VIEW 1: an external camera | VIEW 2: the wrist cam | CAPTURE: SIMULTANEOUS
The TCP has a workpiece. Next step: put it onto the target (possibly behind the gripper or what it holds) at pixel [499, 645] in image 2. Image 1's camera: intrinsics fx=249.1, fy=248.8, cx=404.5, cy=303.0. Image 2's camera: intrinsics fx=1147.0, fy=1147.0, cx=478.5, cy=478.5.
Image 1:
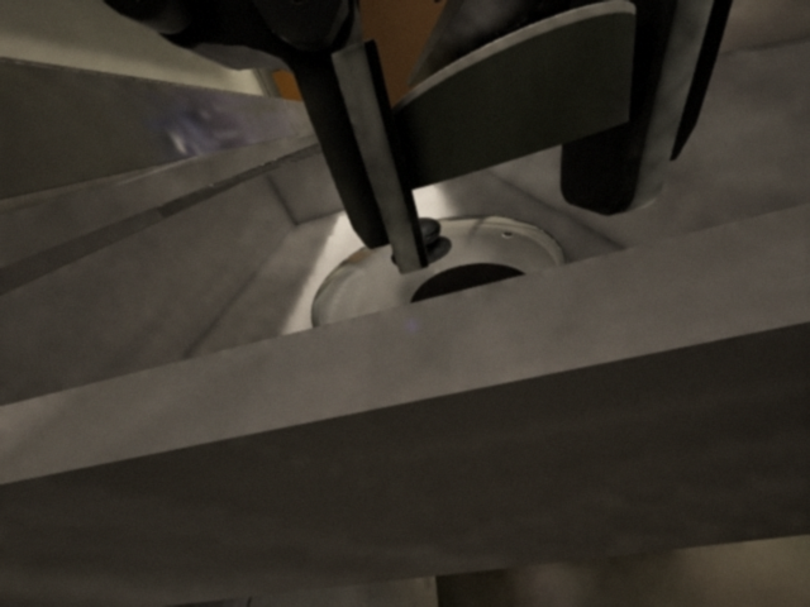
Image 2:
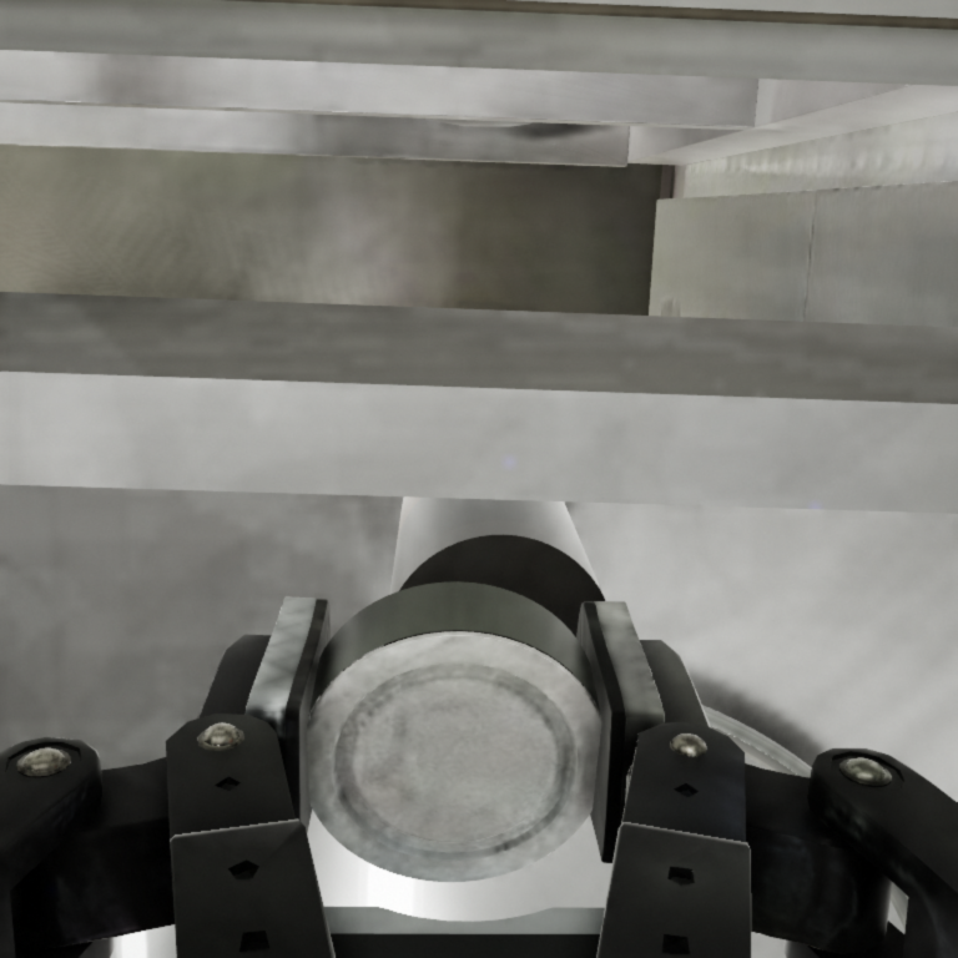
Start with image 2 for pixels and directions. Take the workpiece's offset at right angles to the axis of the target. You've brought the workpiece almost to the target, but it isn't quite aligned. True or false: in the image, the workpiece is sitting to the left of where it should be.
True
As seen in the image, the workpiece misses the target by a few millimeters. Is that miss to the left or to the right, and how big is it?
To the left, 8 mm
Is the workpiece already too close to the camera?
Yes
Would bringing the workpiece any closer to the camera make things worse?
Yes
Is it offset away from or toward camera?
Toward
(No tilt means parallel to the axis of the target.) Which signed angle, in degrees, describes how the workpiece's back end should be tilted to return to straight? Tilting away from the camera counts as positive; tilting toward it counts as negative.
-12°
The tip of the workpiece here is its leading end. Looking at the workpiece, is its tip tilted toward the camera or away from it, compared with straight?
toward
